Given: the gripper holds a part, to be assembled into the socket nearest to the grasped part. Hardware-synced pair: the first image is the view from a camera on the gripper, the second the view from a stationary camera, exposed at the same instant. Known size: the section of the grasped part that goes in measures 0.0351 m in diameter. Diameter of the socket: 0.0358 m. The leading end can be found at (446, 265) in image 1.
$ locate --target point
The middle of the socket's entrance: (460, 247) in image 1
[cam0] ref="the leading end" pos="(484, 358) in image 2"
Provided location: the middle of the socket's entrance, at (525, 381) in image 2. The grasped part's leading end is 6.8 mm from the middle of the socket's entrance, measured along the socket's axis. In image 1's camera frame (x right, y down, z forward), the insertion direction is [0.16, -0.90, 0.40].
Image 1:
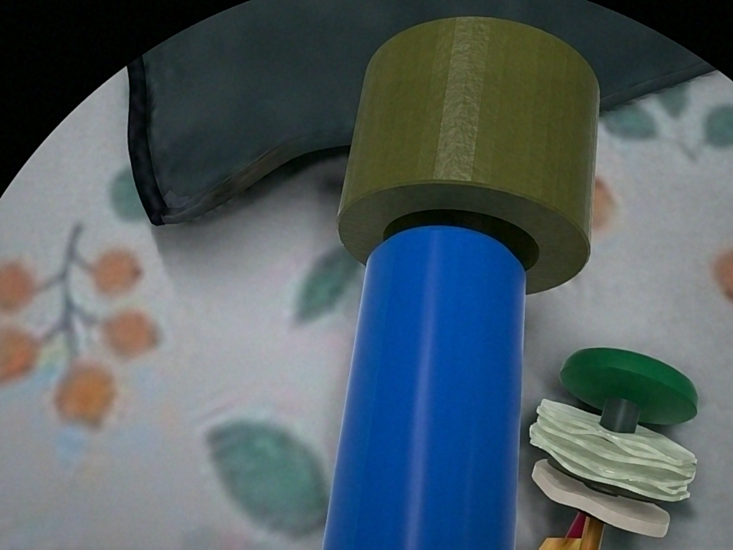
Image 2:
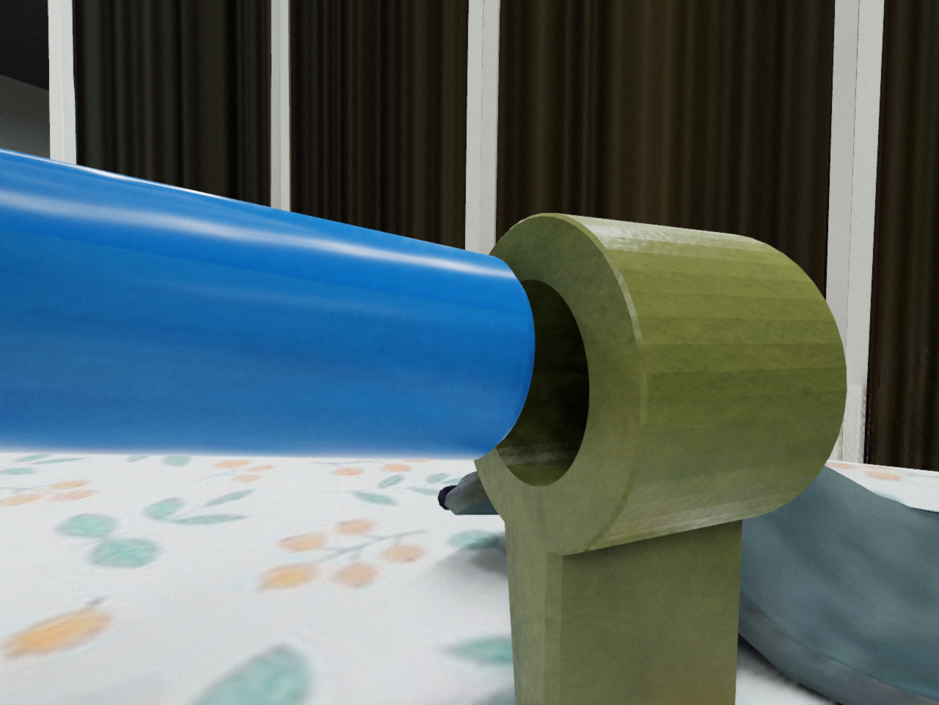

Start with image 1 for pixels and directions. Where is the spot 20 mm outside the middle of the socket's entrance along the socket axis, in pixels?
(449, 328)
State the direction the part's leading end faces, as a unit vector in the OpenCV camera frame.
[0.13, -0.85, 0.51]
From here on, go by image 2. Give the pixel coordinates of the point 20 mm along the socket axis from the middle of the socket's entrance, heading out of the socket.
(417, 386)
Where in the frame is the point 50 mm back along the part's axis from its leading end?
(153, 319)
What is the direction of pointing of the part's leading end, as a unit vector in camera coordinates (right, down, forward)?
[0.89, 0.11, 0.45]
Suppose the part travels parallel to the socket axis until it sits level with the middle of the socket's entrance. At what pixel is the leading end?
(518, 358)
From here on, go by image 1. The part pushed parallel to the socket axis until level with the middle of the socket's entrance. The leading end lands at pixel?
(449, 238)
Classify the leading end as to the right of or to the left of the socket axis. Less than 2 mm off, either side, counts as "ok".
left
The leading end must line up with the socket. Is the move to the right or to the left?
right
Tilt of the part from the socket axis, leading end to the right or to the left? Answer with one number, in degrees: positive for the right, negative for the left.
-2
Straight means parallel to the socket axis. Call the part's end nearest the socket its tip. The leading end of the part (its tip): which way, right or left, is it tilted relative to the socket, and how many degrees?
Left, 2°
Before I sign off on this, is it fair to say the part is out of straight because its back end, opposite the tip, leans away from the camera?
No
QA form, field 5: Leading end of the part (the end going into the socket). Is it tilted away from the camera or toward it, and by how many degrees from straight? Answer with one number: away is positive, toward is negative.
7°
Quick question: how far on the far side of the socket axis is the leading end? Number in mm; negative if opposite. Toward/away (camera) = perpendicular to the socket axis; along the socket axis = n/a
-4.1
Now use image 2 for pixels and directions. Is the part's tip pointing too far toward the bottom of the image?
Yes
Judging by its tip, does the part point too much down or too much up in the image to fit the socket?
down
